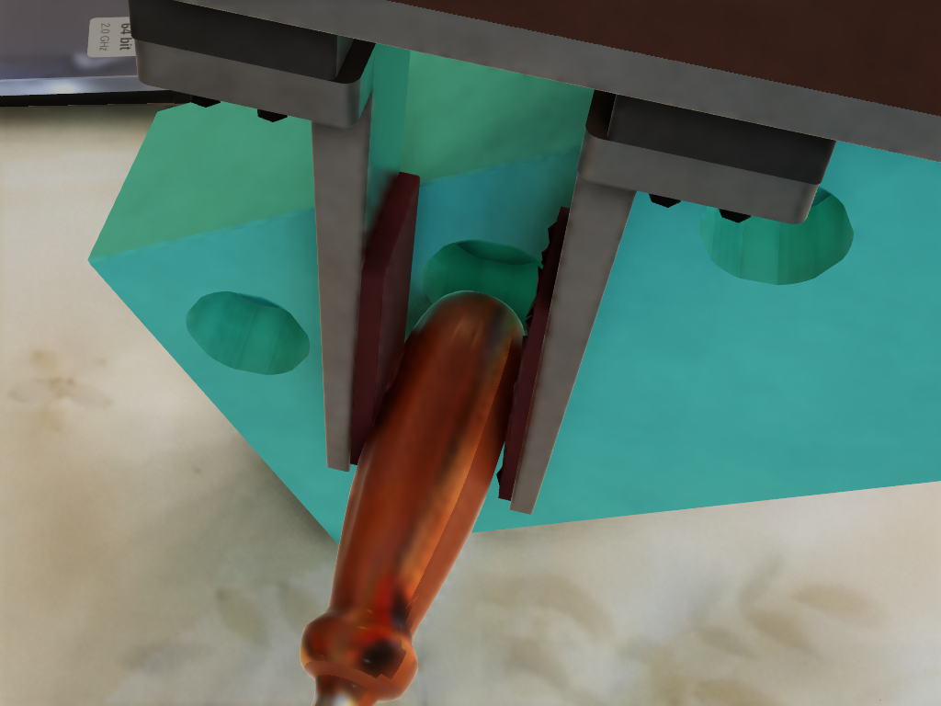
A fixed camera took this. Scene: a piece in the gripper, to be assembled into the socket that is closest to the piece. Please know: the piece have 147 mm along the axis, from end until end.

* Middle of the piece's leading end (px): [483, 307]
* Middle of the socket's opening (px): [488, 288]
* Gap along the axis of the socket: 1.8 mm
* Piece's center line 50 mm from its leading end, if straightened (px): [423, 576]
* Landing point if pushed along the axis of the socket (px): [485, 299]

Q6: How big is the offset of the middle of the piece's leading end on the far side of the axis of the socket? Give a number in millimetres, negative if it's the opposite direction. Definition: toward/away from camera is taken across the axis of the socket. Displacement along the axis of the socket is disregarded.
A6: 2.8

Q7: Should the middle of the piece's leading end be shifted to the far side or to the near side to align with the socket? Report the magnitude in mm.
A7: Near side, 2.8 mm

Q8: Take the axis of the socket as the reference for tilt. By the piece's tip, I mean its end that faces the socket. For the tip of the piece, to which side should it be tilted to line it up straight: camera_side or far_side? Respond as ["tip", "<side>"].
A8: ["tip", "far_side"]

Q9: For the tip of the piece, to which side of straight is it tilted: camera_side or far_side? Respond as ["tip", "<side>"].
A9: ["tip", "camera_side"]

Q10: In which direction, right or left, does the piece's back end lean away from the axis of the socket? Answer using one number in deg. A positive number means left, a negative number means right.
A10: 6

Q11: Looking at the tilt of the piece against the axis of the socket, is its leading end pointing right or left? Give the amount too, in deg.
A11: Right, 6°
